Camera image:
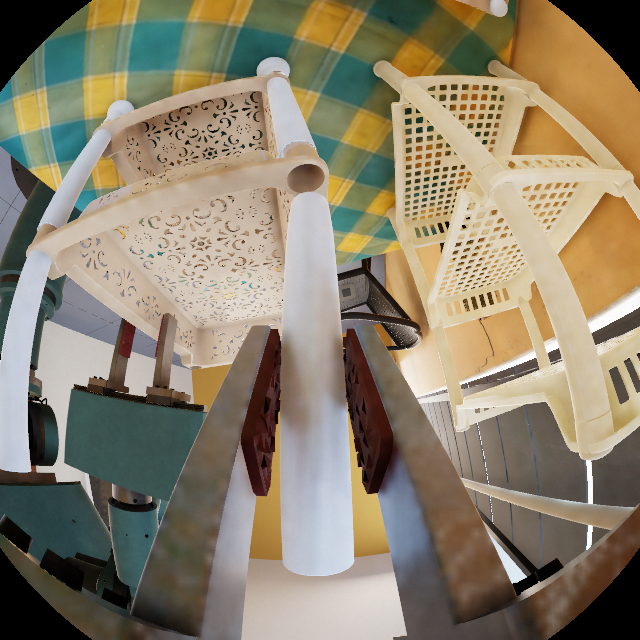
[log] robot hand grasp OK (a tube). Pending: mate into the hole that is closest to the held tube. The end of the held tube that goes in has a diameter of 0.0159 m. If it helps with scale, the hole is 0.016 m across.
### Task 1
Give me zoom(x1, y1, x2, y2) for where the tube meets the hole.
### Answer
zoom(190, 110, 410, 330)
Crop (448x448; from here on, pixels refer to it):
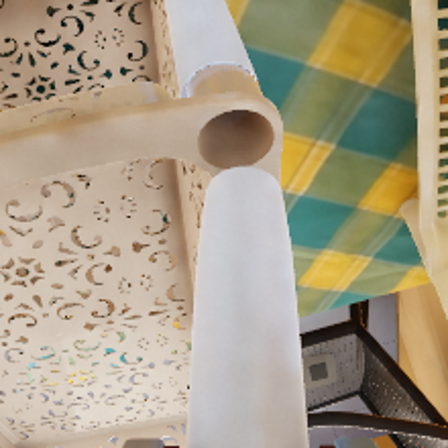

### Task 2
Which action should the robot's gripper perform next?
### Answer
Tilt the tube's tail end 8 degrees right and 6 degrees away from the camera, pivoting on its leading end. Move the tube 1.2 mm right and 3.7 mm towards the camera. Then slide it straight in.
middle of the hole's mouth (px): (235, 140)
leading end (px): (243, 194)
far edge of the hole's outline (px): (242, 167)
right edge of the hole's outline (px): (274, 131)
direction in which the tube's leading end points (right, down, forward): [-0.03, -0.89, 0.45]
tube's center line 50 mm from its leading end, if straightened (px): (298, 424)
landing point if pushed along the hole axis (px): (233, 154)
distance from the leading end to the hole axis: 3.9 mm
